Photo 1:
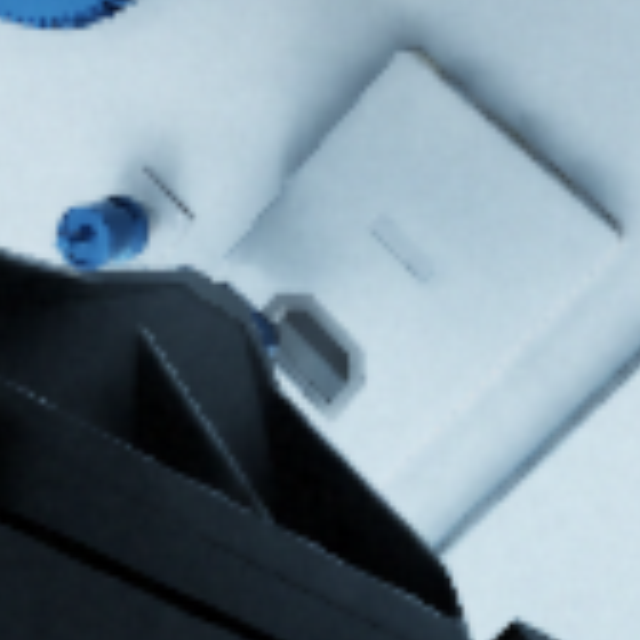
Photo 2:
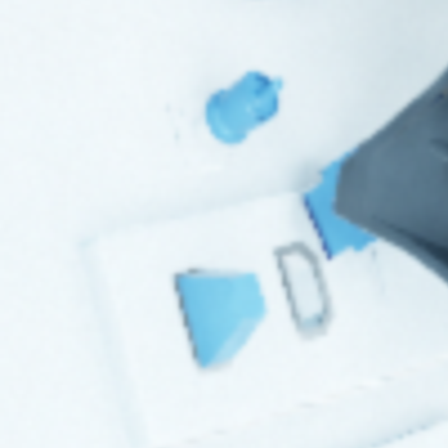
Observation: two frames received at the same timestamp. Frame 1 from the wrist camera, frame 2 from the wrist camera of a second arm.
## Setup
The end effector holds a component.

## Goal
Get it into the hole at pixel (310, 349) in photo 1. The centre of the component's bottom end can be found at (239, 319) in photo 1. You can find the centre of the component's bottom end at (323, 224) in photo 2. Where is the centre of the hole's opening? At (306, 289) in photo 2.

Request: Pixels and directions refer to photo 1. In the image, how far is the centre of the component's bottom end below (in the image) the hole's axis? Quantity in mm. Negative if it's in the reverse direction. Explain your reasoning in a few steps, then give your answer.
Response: Leading end at (239, 319), hole at (310, 349)
Gap along the axis ≈ 12.3 mm
Pushed straight in, it lands at (265, 304)
Its miss has a component of 39.5 px toward the top of the picture
Scale that way ≈ 5.27 px/mm
Offset = 39.5 / 5.27 = 7.5 mm
Final answer: -7.5
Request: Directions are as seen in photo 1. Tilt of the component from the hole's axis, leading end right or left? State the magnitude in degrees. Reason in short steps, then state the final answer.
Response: Leading end at (239, 319)
10 mm back along its center line: (214, 329)
If it were straight, that would be at (216, 333)
The difference has a component of 1.3 px left
At about 5.29 px/mm, that's 1.3 / 5.29 = 0.2 mm
Its rear end leans asin(0.2 / 10) = 1° that way, so its leading end points right
Final answer: right, 1°
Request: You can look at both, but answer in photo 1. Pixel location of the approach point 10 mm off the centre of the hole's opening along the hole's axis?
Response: (292, 363)
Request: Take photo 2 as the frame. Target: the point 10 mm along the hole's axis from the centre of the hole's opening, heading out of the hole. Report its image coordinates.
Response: (333, 275)
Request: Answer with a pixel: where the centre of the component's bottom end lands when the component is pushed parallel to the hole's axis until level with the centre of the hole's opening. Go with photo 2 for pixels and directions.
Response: (291, 242)
